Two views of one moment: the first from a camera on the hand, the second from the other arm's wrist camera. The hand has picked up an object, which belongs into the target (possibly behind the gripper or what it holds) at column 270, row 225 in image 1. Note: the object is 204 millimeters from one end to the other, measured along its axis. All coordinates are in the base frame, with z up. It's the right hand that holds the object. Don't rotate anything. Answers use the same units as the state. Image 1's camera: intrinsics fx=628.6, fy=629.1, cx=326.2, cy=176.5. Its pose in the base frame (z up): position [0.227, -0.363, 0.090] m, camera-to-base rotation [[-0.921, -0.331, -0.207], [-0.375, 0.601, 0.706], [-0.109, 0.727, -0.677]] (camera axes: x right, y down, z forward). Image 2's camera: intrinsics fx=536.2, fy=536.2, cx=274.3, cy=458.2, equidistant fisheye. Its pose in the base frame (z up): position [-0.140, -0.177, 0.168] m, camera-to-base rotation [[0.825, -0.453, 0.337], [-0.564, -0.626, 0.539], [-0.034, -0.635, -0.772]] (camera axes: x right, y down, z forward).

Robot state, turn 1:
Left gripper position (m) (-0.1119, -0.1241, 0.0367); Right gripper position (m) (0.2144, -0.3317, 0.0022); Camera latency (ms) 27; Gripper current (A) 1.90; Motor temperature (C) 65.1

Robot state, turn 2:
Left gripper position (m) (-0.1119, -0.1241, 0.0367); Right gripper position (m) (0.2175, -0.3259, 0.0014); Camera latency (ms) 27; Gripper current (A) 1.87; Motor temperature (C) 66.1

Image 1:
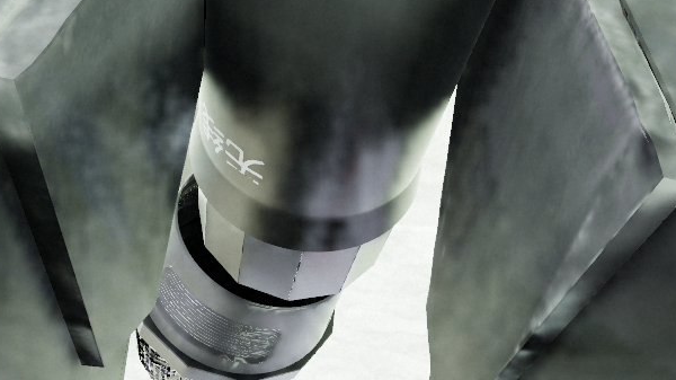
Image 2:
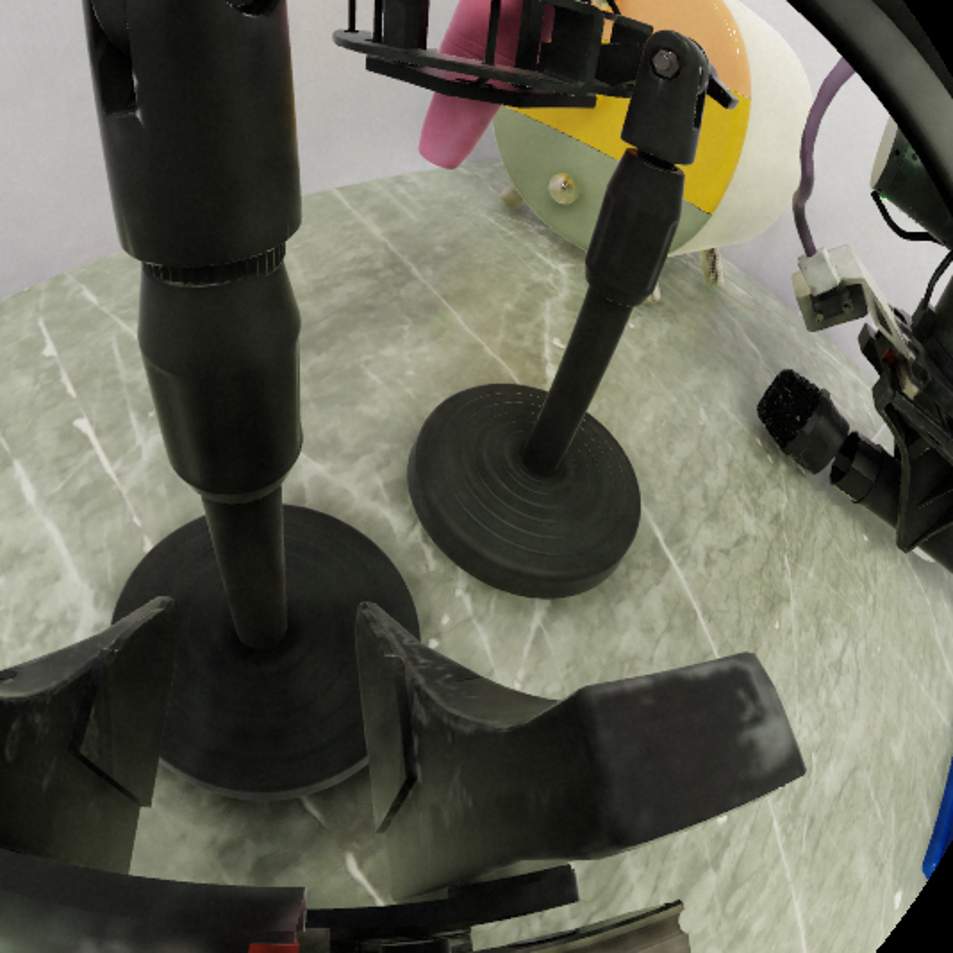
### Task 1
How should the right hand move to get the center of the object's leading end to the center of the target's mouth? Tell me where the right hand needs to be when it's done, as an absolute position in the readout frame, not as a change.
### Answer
(0.2198, -0.3158, -0.0019)

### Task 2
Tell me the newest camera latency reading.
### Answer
27 ms
